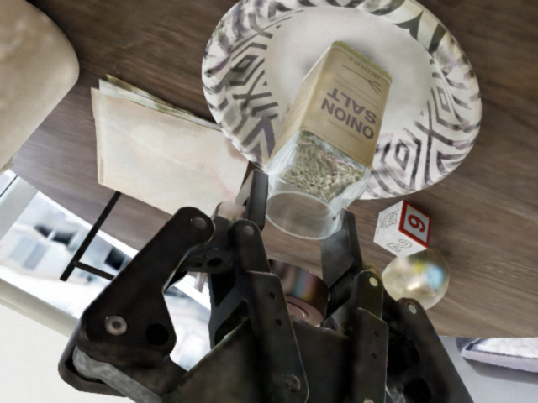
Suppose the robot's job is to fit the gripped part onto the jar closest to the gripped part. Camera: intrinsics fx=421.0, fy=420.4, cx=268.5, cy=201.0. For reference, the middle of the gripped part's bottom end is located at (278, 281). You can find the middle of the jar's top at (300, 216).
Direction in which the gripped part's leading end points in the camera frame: [0.23, -0.82, 0.52]
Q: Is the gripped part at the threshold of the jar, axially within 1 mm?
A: No
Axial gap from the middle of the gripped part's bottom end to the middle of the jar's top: 33.1 mm
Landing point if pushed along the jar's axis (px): (298, 219)
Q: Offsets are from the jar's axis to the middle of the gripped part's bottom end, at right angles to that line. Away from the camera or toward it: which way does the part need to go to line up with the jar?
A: toward
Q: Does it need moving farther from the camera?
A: No.
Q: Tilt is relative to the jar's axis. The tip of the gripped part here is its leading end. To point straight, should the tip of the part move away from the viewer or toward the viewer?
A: away
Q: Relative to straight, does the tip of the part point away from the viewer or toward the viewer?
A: toward
